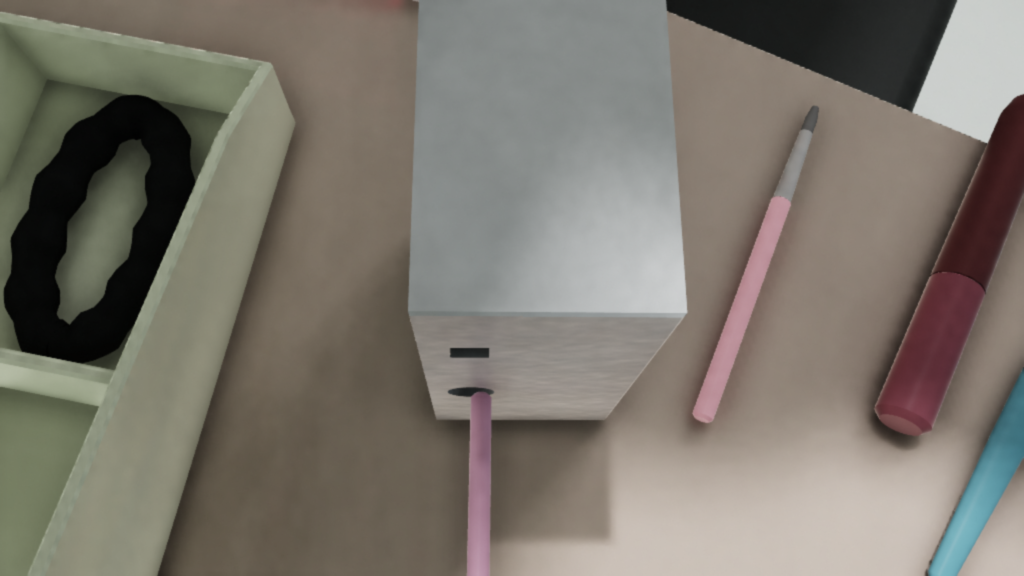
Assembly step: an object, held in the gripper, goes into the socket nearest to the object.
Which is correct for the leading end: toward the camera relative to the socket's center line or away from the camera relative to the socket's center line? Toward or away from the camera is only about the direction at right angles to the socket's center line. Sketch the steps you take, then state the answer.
Leading end at (481, 394), socket at (471, 392)
Gap along the axis ≈ 1.3 mm
Pushed straight in, it lands at (481, 388)
Its miss has a component of 4.1 px toward the camera
Scale that way ≈ 0.96 px/mm
Offset = 4.1 / 0.96 = 4.3 mm
So: Toward
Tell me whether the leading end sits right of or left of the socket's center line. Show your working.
Leading end at (481, 394), socket at (471, 392)
Gap along the axis ≈ 1.3 mm
Pushed straight in, it lands at (481, 388)
Its miss has a component of 10.2 px right
Scale that way ≈ 4.65 px/mm
Offset = 10.2 / 4.65 = 2.2 mm
So: Right
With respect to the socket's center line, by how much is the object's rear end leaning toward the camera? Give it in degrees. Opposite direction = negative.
10
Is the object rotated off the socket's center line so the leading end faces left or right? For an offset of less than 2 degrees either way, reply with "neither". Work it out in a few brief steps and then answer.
Leading end at (481, 394)
30 mm back along its center line: (478, 537)
If it were straight, that would be at (480, 540)
The difference has a component of 1.3 px left
At about 5.03 px/mm, that's 1.3 / 5.03 = 0.3 mm
Its rear end leans asin(0.3 / 30) = 1° that way, so its leading end points right
So: neither
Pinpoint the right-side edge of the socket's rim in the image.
(494, 392)
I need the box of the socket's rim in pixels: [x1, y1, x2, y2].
[447, 387, 494, 396]
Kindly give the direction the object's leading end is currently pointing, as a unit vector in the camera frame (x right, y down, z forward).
[0.00, -0.88, 0.48]
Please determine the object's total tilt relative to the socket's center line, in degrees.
10
